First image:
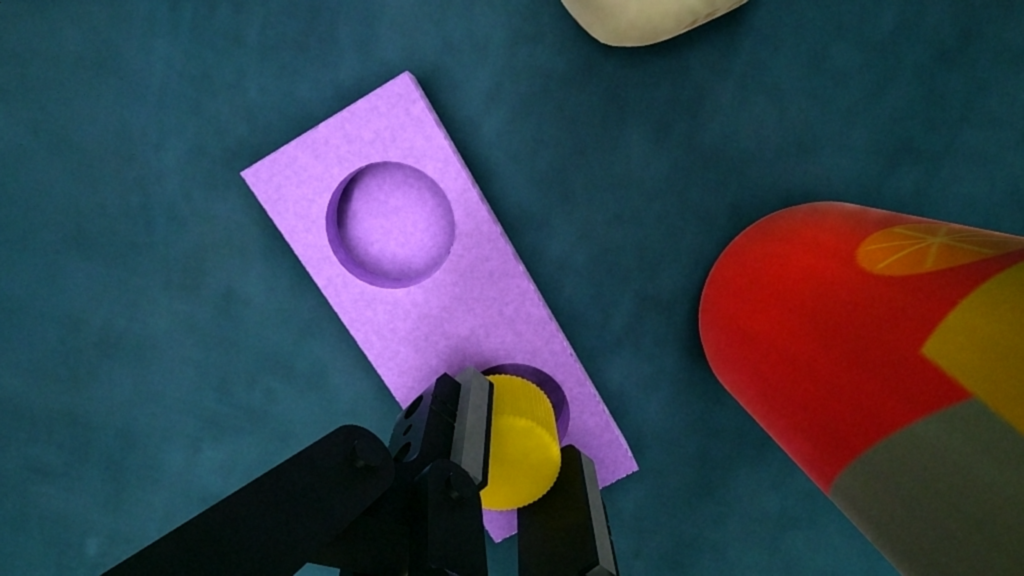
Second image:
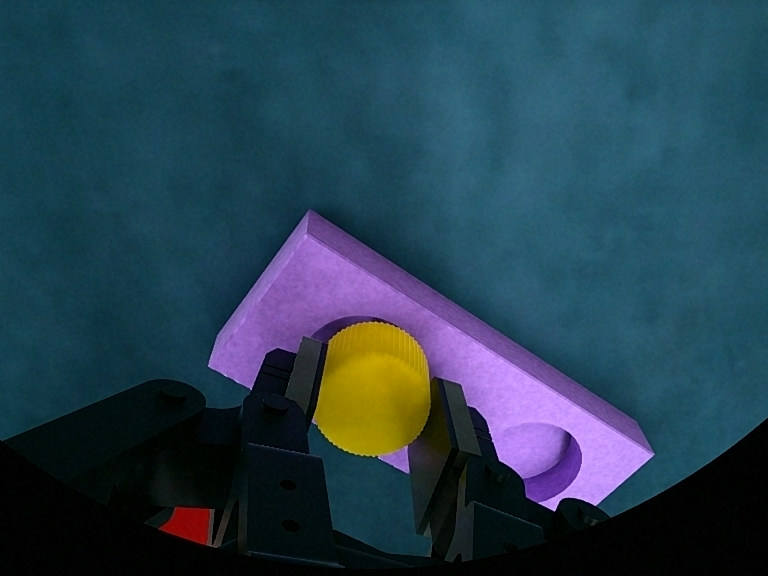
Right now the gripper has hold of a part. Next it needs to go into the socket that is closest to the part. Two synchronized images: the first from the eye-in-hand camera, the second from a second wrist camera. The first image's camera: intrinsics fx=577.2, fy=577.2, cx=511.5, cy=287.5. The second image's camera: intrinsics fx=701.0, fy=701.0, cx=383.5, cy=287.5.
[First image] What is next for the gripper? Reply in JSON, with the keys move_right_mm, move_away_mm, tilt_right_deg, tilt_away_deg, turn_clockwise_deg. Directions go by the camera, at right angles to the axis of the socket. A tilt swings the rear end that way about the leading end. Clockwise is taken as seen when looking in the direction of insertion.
{"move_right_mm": 3.4, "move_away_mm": 1.2, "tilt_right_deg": 1, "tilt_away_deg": -9, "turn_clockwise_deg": 0}

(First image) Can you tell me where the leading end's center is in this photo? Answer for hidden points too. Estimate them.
(499, 420)

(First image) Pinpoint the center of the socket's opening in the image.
(511, 417)

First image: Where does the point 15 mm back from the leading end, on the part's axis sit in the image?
(501, 457)

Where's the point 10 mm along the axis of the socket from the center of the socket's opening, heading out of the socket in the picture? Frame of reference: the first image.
(513, 435)

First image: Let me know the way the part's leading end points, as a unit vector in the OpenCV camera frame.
[-0.04, -0.40, 0.91]

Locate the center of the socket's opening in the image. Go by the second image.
(359, 367)

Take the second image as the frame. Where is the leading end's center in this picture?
(373, 372)

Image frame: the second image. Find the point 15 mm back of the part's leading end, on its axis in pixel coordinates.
(371, 399)

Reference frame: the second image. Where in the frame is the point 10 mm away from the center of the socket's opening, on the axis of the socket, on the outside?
(360, 389)

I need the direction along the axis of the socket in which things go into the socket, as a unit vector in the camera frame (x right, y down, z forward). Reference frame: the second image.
[-0.04, -0.47, 0.88]

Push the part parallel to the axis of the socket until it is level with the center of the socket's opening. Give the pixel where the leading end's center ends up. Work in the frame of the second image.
(372, 365)

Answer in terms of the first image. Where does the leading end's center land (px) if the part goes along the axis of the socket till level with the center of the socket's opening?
(499, 414)
